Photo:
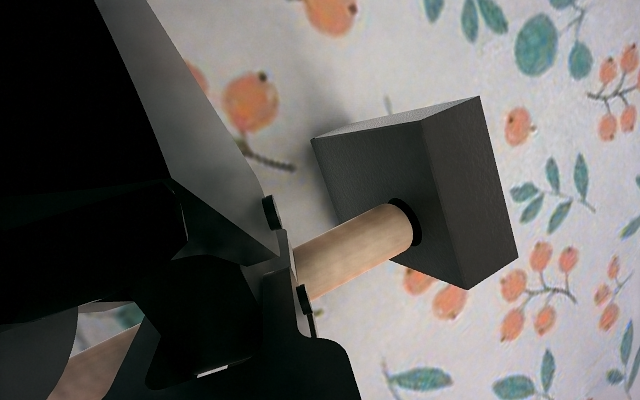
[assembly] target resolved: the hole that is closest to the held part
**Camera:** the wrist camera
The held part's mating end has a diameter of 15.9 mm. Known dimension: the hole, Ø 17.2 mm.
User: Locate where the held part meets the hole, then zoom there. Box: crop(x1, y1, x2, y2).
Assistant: crop(280, 140, 460, 320)
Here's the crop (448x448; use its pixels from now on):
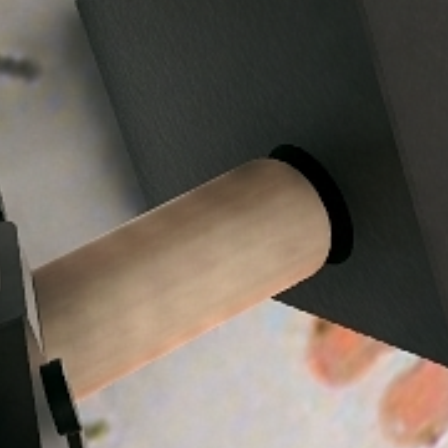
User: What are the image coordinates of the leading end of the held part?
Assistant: (304, 205)
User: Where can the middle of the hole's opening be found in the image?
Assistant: (307, 204)
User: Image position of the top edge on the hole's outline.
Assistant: (275, 146)
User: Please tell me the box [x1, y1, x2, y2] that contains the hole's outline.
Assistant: [266, 143, 353, 264]
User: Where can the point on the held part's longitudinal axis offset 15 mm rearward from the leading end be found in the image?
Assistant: (209, 254)
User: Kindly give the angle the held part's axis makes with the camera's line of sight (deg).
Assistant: 58
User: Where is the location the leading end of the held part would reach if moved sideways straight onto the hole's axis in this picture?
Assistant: (293, 212)
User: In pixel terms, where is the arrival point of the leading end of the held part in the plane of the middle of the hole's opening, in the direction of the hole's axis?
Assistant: (318, 197)
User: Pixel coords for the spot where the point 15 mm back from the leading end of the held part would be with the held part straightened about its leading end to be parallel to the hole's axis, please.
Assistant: (207, 256)
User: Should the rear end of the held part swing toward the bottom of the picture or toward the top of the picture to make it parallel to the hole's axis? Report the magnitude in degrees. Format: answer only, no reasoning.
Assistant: 0°
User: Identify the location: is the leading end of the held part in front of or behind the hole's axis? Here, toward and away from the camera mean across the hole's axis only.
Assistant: In front
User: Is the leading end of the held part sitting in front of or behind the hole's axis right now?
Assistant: In front
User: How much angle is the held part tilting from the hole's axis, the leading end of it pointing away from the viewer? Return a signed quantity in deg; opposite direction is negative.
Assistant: 3
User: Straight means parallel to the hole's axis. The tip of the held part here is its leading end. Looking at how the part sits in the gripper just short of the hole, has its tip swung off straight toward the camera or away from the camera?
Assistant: Its tip has swung 3° away from the camera.
